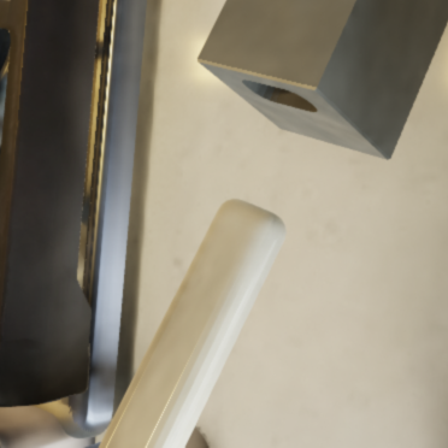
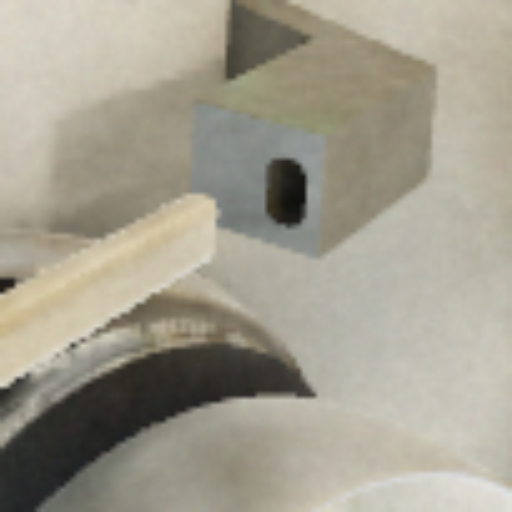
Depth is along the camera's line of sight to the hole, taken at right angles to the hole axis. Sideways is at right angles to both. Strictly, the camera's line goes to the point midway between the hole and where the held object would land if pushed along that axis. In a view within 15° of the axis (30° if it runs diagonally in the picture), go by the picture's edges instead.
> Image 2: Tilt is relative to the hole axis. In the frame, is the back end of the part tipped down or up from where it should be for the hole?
up

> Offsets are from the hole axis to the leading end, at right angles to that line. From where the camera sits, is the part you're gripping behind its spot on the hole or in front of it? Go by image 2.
Behind

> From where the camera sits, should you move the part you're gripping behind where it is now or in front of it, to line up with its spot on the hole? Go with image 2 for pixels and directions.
In front

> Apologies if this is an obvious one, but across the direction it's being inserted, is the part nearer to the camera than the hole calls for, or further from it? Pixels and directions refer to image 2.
further

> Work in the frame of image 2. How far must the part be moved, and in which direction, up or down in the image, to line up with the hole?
3.7 mm down

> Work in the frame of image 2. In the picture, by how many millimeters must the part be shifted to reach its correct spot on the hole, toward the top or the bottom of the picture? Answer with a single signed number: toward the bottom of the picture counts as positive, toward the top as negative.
+3.7 mm
